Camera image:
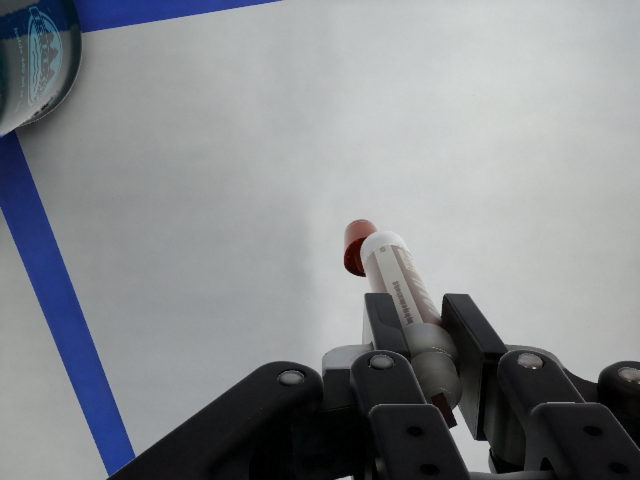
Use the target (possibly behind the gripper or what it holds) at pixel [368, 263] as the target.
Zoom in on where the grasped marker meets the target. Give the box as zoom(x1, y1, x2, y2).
zoom(310, 170, 440, 300)
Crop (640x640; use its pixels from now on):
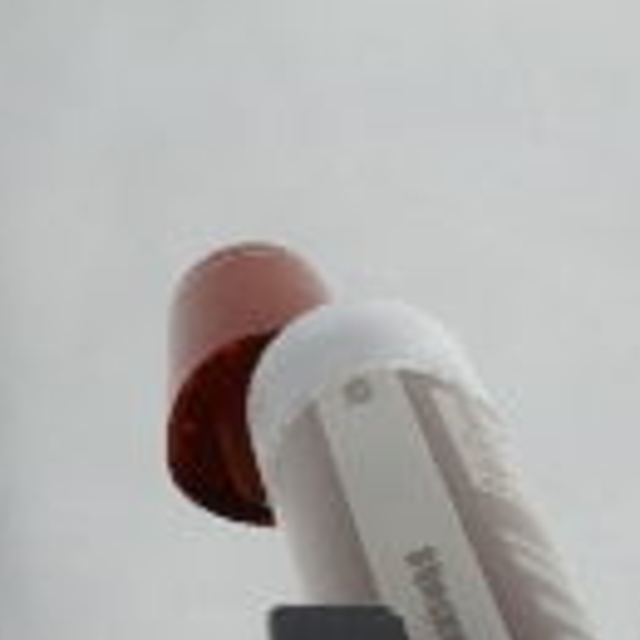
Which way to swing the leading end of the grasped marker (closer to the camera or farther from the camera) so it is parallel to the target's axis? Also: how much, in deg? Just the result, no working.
7.3° closer
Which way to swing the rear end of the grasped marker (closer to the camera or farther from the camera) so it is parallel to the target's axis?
Farther
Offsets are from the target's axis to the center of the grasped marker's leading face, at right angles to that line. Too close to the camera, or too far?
Too close.
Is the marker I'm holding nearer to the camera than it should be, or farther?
It's nearer than it should be.
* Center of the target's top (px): (285, 461)
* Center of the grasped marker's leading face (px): (361, 404)
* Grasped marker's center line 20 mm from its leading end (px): (395, 495)
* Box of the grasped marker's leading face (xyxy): [247, 295, 475, 512]
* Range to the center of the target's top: 25.3 cm
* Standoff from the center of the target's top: 8.5 mm
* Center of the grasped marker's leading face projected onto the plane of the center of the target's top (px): (347, 358)
